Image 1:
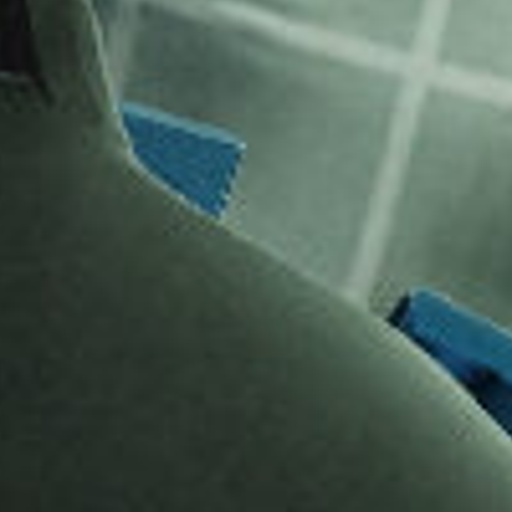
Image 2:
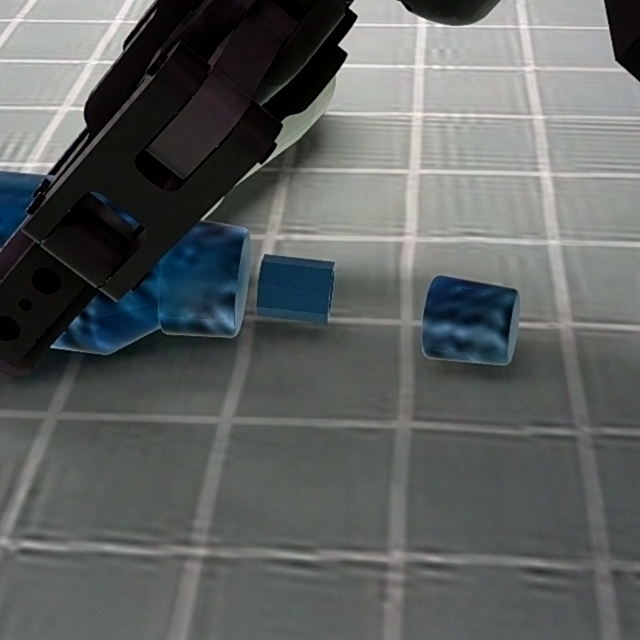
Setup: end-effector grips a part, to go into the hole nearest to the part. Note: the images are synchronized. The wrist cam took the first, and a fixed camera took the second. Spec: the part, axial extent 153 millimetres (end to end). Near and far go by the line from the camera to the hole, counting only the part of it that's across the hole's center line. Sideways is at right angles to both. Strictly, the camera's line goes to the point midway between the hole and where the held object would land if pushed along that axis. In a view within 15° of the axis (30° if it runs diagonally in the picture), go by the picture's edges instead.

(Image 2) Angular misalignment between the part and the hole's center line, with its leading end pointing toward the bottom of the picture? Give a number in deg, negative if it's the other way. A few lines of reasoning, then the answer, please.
Leading end at [331, 292]
30 mm back along its center line: [205, 278]
If it were straight, that would be at [211, 277]
The difference has a component of 2.4 px toward the bottom of the picture
At about 4.2 px/mm, that's 2.4 / 4.2 = 0.6 mm
Its tail end leans asin(0.6 / 30) = 1° that way, so its leading end points toward the top of the picture
Answer: -1
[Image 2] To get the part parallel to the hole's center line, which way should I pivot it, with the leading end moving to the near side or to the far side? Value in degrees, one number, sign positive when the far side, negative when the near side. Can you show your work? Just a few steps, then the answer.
Leading end at [331, 292]
30 mm back along its center line: [205, 278]
If it were straight, that would be at [211, 277]
The difference has a component of 7.0 px to the near side
At about 1.3 px/mm, that's 7.0 / 1.3 = 5.4 mm
Its tail end leans asin(5.4 / 30) = 10° that way, so its leading end points to the far side
Answer: -10
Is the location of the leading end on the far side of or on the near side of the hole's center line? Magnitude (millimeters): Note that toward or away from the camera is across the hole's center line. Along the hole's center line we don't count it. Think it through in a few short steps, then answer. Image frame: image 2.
Image 2: leading end at [331, 292], hole at [429, 316]
Image 1: leading end at [226, 194], hole at [376, 352]
Let g be the gap along the axis, d the offset away from image 2's camera, and s the offset downward in image 2
s ≈ -2.3 mm
In image 2 it looks 23.5 mm out along the axis: 0.99 g - 0.17 d = 23.5
In image 1 it looks -8.6 mm across the axis (down is positive): -1.0 d = -8.6
Solving: g = 25.2 mm, d = 8.6 mm
Answer: 8.6 mm to the far side
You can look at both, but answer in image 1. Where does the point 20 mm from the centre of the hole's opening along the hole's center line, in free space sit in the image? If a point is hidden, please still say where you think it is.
[230, 278]
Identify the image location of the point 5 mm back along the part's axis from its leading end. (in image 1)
[187, 182]
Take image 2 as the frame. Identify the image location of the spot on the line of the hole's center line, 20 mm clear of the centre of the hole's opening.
[344, 304]
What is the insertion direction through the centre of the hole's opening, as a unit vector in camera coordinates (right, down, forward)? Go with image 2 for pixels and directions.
[0.96, 0.13, -0.24]
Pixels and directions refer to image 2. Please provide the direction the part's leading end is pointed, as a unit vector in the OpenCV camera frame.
[0.99, 0.11, -0.06]
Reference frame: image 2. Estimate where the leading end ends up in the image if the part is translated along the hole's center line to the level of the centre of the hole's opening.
[437, 306]
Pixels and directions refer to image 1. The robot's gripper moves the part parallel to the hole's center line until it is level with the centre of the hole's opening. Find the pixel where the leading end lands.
[414, 289]
